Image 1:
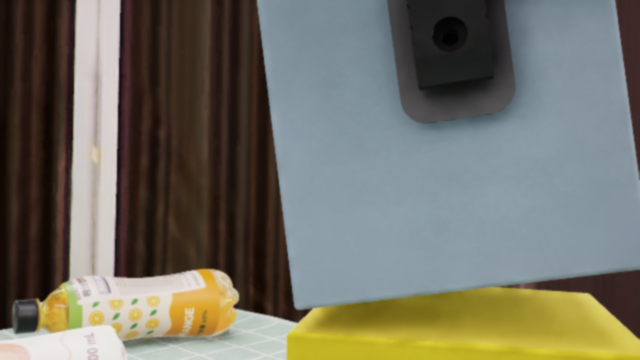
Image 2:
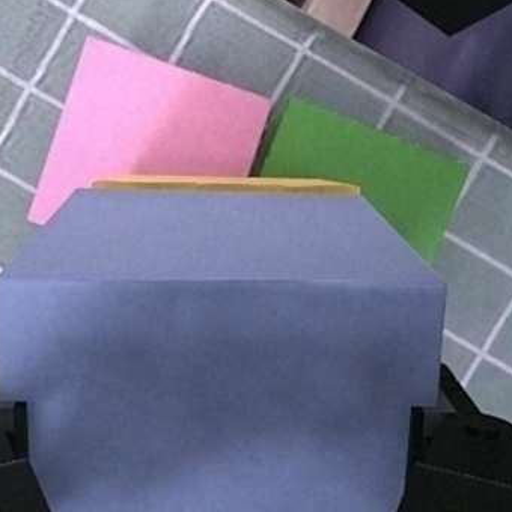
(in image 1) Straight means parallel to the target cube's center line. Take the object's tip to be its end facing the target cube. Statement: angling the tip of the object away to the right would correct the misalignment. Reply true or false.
false

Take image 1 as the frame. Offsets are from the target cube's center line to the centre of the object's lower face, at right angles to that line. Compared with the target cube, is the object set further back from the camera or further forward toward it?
Further back

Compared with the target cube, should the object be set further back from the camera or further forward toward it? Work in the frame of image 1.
Further forward
